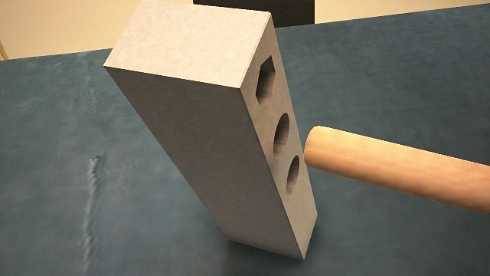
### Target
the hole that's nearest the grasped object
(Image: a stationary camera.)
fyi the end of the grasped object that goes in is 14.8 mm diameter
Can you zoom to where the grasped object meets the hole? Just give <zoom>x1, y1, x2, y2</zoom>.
<zoom>230, 0, 490, 260</zoom>
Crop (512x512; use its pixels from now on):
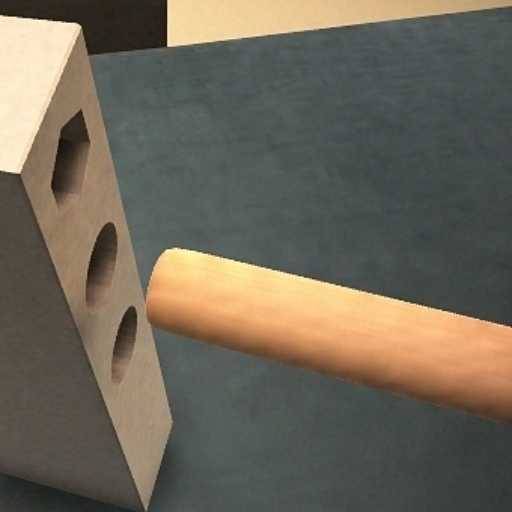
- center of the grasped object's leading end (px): (154, 285)
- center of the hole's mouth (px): (102, 268)
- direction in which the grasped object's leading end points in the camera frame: [-0.92, -0.24, 0.31]
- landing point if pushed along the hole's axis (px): (95, 273)
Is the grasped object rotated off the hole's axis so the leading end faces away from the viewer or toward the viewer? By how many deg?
2 degrees toward
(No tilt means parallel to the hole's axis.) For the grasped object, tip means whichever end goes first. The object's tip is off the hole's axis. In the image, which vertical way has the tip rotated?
Up
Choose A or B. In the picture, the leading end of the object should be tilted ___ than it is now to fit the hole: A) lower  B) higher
A
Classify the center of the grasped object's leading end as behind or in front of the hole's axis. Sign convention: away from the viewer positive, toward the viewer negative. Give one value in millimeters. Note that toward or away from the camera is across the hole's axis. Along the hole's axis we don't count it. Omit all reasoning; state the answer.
-3.4
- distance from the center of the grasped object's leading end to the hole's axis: 3.6 mm
